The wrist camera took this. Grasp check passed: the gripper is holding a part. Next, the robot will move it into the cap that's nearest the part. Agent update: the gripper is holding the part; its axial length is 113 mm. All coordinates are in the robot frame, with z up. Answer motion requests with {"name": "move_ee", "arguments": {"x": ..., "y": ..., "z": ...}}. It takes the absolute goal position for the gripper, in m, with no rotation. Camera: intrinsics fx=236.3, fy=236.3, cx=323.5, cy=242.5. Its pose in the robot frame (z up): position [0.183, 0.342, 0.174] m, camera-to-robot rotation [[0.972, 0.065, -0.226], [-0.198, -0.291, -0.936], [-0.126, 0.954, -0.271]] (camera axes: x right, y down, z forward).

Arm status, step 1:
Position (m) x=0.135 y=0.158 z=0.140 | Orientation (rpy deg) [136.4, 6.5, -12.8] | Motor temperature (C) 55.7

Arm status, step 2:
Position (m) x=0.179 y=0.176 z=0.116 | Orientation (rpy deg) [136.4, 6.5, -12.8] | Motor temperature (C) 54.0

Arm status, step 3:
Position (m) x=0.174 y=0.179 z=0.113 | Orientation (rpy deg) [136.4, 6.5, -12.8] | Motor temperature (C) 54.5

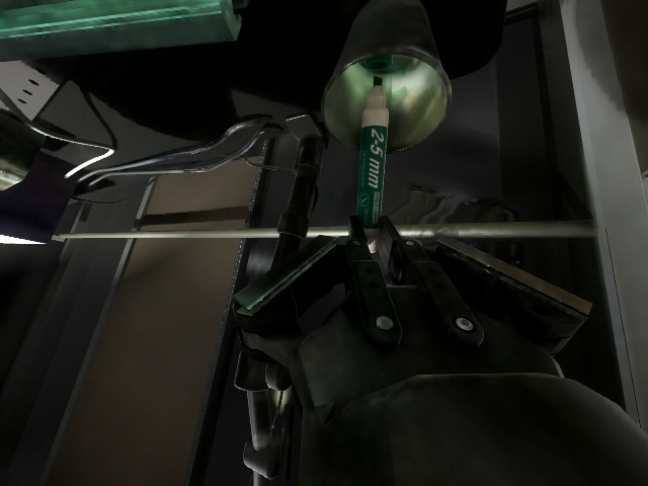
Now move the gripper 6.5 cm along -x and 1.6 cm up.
{"name": "move_ee", "arguments": {"x": 0.109, "y": 0.179, "z": 0.129}}
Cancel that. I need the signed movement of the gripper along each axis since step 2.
x=-0.005 y=0.003 z=-0.003
